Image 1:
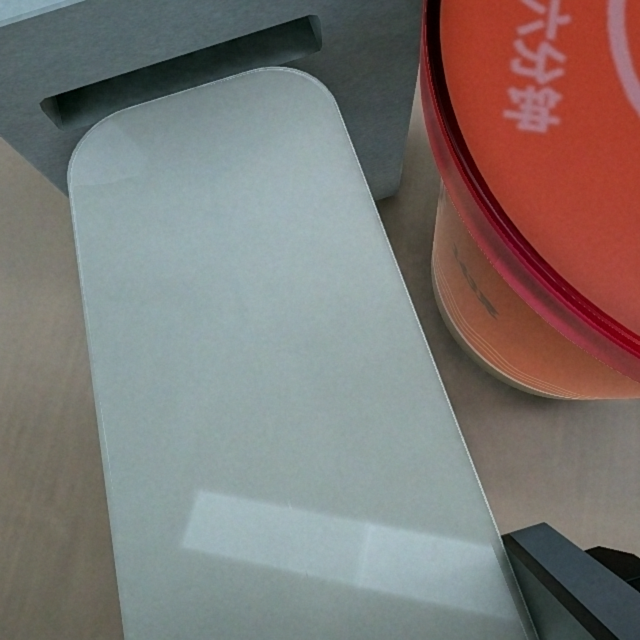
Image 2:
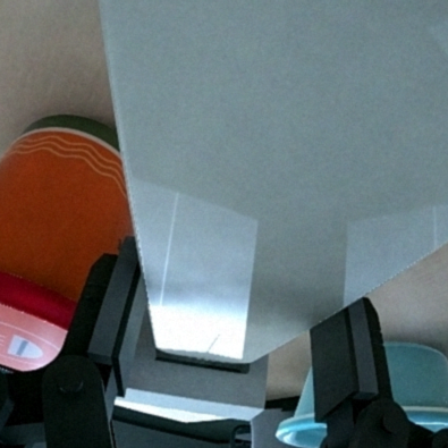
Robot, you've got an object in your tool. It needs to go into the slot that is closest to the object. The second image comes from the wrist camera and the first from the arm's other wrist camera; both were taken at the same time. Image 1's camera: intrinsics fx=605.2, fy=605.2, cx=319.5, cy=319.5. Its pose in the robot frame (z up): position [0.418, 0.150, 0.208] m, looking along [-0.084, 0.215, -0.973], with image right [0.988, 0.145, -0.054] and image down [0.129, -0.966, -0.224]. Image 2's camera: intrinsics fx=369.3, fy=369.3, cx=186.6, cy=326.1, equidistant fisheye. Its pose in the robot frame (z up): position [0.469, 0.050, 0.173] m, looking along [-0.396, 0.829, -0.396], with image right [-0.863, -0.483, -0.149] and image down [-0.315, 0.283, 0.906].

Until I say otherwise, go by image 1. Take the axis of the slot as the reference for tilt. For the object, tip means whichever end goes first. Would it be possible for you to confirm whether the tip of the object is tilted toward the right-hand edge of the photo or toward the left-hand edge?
It is tilted toward the right-hand edge.
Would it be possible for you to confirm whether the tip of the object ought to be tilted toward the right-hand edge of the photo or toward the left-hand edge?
It ought to be tilted toward the left-hand edge.
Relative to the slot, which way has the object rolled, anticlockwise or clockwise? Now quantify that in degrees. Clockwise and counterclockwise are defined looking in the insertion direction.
anticlockwise, 1°
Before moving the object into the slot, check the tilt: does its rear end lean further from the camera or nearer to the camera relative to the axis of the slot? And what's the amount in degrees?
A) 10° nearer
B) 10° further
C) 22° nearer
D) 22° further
A
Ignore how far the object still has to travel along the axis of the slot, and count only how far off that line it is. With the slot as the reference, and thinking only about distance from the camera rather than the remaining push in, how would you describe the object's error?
Further from the camera than the target
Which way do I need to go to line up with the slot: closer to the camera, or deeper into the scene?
Closer to the camera.
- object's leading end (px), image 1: (192,99)
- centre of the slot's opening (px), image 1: (185,74)
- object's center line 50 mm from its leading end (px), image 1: (250,332)
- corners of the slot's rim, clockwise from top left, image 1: (34,101), (319,11), (322,50), (62,133)
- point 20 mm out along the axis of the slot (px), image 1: (213,166)
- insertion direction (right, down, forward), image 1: [-0.30, -0.92, 0.23]
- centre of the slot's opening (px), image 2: (201,358)
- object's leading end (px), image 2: (203,352)
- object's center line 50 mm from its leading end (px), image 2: (214,333)
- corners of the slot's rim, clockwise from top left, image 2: (154,340), (250,356), (249,374), (150,359)
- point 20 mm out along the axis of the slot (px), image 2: (205,345)
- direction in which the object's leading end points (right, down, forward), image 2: [-0.05, 0.22, 0.97]
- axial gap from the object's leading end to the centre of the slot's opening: 4.2 mm
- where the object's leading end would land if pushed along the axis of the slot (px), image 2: (202,355)
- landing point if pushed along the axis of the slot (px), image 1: (186,80)
